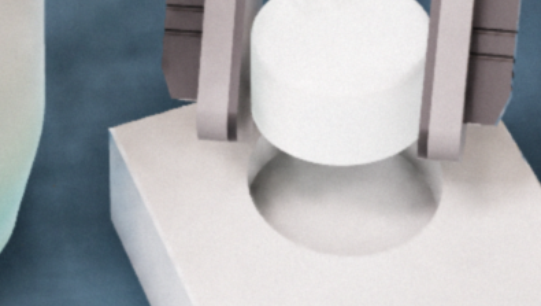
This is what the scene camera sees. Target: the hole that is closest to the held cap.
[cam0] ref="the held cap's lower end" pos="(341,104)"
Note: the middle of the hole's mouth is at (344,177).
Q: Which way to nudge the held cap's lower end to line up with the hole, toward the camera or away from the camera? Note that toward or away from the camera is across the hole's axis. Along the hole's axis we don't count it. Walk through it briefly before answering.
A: Bottom at (341,104), hole at (344,177)
Gap along the axis ≈ 12.2 mm
Pushed straight in, it lands at (337,149)
Its miss has a component of 26.9 px away from the camera
Scale that way ≈ 4.55 px/mm
Offset = 26.9 / 4.55 = 5.9 mm
Answer: Toward
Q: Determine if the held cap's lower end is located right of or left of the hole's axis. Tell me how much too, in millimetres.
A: Left, 1.8 mm
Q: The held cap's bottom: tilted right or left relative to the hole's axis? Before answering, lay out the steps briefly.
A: Bottom at (341,104)
10 mm back along its center line: (341,59)
If it were straight, that would be at (345,66)
The difference has a component of 4.1 px left
At about 6.05 px/mm, that's 4.1 / 6.05 = 0.7 mm
Its rear end leans asin(0.7 / 10) = 4° that way, so its bottom points right
Answer: Right
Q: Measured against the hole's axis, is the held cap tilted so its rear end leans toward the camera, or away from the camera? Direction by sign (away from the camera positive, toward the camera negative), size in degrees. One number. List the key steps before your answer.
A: Bottom at (341,104)
10 mm back along its center line: (341,59)
If it were straight, that would be at (345,66)
The difference has a component of 6.7 px away from the camera
At about 4.57 px/mm, that's 6.7 / 4.57 = 1.5 mm
Its rear end leans asin(1.5 / 10) = 9° that way, so its bottom points toward the camera
Answer: 9
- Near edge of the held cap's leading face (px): (334,166)
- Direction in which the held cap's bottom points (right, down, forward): [0.07, 0.74, 0.67]
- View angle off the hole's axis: 38°
